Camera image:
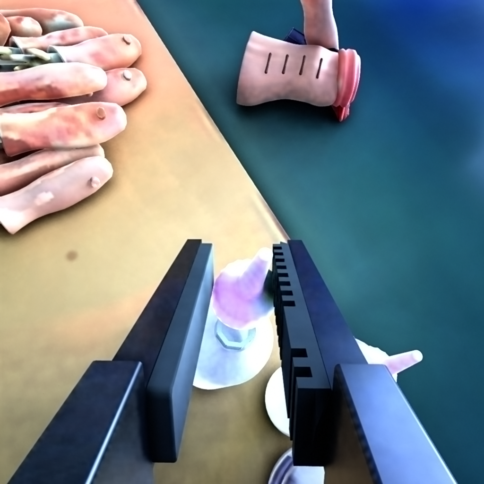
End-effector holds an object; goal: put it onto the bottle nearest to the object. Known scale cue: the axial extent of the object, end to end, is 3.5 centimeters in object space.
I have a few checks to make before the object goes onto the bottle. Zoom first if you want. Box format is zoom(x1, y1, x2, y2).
zoom(170, 230, 320, 380)
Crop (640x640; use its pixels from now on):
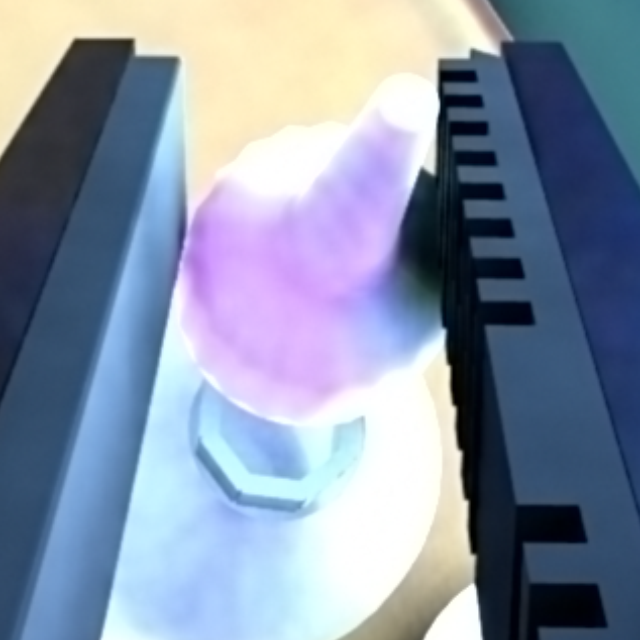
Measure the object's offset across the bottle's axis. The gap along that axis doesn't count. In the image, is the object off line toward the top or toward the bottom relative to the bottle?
Toward the top
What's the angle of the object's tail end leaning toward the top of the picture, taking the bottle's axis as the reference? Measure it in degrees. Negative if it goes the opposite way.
-0.7
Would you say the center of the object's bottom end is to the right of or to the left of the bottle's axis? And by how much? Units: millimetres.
0.6 mm left
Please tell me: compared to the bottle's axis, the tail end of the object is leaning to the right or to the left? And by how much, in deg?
0.8° right
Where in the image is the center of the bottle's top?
(281, 415)
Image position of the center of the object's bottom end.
(304, 296)
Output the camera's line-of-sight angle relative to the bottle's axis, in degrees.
12.1
